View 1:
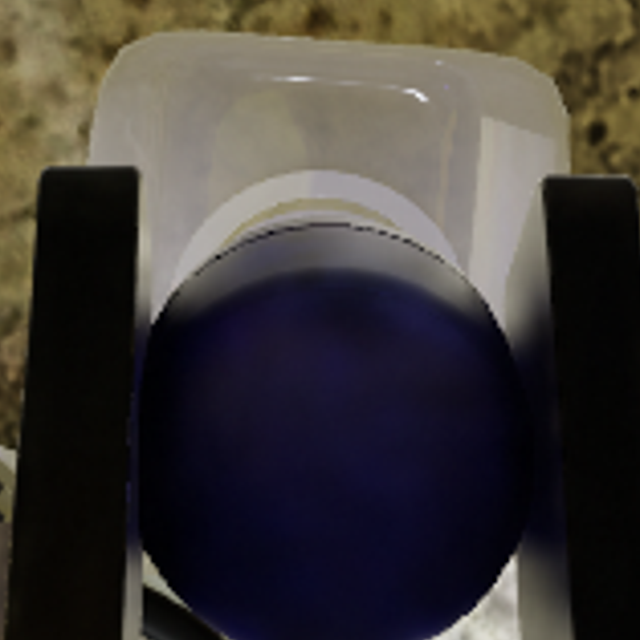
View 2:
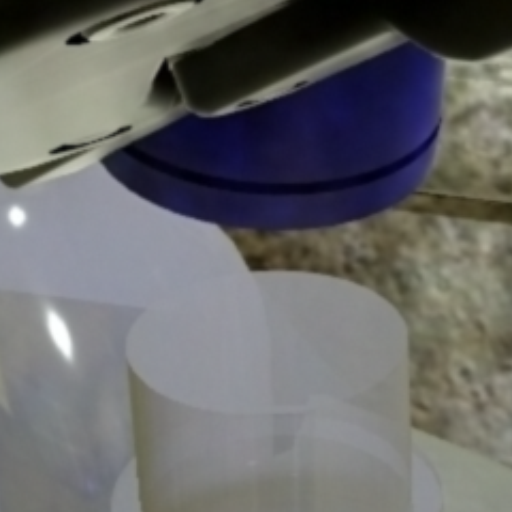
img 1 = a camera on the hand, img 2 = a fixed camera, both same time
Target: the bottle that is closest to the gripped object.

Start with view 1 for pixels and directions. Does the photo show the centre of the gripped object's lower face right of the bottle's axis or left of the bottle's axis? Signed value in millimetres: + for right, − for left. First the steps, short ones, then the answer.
Leading end at (324, 396), bottle at (318, 348)
Gap along the axis ≈ 20.6 mm
Pushed straight on, it lands at (322, 351)
Its miss has a component of 3.2 px right
Scale that way ≈ 10.68 px/mm
Offset = 3.2 / 10.68 = 0.3 mm
Final answer: 0.3
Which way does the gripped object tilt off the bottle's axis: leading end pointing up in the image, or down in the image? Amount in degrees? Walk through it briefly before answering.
Leading end at (324, 396)
20 mm back along its center line: (331, 496)
If it were straight, that would be at (328, 455)
The difference has a component of 41.9 px down in the image
At about 14.07 px/mm, that's 41.9 / 14.07 = 3.0 mm
Its tail end leans asin(3.0 / 20) = 9° that way, so its leading end points up in the image
Final answer: Up, 9°
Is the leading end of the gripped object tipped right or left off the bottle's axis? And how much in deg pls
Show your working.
Leading end at (324, 396)
20 mm back along its center line: (331, 496)
If it were straight, that would be at (328, 455)
The difference has a component of 3.8 px right
At about 14.24 px/mm, that's 3.8 / 14.24 = 0.3 mm
Its tail end leans asin(0.3 / 20) = 1° that way, so its leading end points left
Final answer: Left, 1°
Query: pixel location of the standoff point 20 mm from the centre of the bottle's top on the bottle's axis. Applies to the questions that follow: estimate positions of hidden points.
(321, 391)
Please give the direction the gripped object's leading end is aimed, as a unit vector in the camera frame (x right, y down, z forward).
[0.00, -0.17, 0.99]
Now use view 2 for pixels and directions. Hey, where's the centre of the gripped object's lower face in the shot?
(262, 134)
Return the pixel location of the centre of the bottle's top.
(266, 337)
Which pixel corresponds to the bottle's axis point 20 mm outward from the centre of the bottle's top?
(258, 140)
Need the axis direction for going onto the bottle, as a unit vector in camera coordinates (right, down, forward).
[0.04, 0.91, 0.41]
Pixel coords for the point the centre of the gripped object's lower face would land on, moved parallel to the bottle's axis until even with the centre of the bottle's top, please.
(271, 337)
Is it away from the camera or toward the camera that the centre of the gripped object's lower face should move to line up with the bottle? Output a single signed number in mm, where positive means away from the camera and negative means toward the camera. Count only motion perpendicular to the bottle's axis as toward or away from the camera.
0.0
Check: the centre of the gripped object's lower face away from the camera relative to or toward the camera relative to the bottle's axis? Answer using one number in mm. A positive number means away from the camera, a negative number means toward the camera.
0.0
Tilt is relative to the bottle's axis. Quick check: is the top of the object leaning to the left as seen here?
No.
